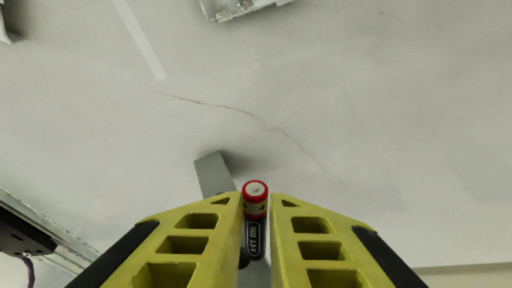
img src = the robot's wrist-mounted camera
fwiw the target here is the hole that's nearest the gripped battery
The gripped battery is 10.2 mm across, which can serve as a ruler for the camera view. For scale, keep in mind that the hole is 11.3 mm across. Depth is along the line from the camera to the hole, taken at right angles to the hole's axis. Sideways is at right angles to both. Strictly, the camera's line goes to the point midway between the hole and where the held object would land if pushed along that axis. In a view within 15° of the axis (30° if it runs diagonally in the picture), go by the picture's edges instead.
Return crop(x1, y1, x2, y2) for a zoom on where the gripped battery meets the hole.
crop(190, 168, 310, 288)
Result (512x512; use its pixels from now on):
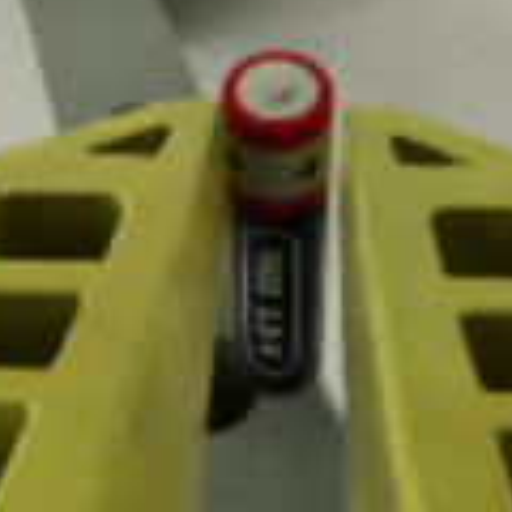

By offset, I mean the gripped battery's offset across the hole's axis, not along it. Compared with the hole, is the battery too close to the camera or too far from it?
Too close

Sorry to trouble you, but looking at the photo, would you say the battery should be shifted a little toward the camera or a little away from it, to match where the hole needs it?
away

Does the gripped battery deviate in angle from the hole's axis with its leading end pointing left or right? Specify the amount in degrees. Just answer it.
left, 15 degrees

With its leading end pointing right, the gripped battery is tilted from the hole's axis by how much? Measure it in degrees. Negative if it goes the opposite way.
-15

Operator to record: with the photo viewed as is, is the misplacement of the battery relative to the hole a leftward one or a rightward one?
Rightward

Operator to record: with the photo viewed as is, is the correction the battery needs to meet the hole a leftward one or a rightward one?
Leftward

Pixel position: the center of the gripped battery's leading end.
[278, 357]

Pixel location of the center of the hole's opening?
[215, 384]

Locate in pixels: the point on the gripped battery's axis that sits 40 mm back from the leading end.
[277, 115]

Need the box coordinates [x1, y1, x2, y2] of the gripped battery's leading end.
[233, 316, 323, 401]

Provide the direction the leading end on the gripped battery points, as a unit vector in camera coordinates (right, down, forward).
[0.00, 0.81, 0.58]

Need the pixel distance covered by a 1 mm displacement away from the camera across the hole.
7.8

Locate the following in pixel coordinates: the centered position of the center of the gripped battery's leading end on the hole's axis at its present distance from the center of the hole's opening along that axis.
[201, 362]

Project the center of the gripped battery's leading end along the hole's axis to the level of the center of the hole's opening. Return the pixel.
[290, 379]
